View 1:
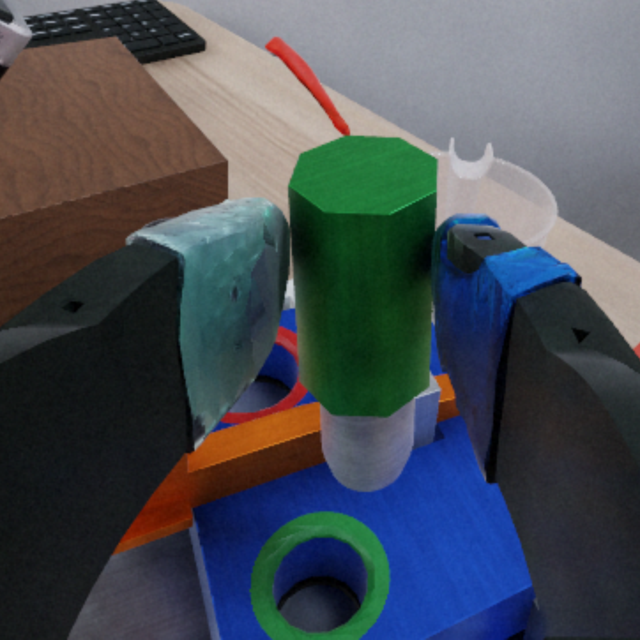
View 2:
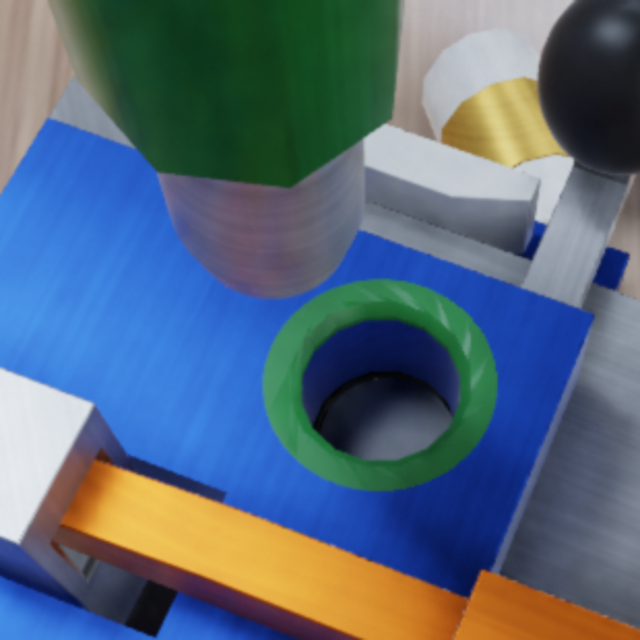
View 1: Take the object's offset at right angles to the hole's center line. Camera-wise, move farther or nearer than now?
Nearer
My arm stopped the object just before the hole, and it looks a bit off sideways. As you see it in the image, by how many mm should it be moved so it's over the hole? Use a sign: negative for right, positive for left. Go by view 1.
+6.9 mm
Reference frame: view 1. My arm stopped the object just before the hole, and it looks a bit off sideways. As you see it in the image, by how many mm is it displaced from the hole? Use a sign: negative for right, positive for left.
-6.9 mm
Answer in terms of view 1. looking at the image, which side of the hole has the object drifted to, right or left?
right
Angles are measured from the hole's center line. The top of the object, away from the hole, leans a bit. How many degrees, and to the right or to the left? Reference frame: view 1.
4° to the left
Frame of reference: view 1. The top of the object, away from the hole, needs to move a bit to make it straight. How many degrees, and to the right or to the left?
4° to the right
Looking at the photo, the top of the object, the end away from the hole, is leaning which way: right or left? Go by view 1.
left
